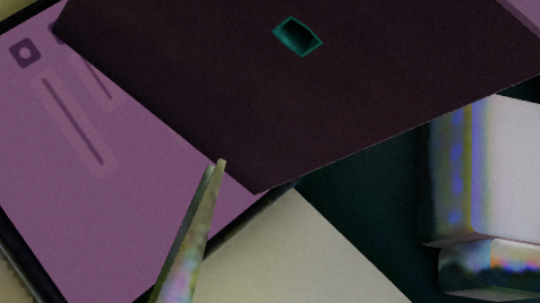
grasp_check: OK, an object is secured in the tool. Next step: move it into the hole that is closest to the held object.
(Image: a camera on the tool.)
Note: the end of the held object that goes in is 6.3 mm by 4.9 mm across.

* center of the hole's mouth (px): (296, 37)
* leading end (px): (217, 162)
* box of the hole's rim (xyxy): [274, 18, 319, 54]
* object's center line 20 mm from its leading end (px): (180, 270)
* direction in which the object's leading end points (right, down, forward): [0.32, -0.88, 0.35]
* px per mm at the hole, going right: 5.6
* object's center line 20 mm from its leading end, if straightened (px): (154, 254)
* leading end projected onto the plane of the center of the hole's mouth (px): (287, 59)
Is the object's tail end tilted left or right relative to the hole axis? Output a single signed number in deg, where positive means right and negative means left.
14.7
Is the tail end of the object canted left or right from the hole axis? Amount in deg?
right, 14.7 degrees
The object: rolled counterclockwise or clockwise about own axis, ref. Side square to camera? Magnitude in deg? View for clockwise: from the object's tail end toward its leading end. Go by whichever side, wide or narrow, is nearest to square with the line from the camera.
clockwise, 16.5 degrees
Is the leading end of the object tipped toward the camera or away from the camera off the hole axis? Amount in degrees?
toward, 4.8 degrees
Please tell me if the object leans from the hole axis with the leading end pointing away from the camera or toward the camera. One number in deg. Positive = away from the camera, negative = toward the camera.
-4.8
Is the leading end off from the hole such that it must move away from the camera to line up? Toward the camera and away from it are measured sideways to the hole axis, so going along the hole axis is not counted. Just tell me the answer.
no
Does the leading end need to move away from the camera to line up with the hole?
no
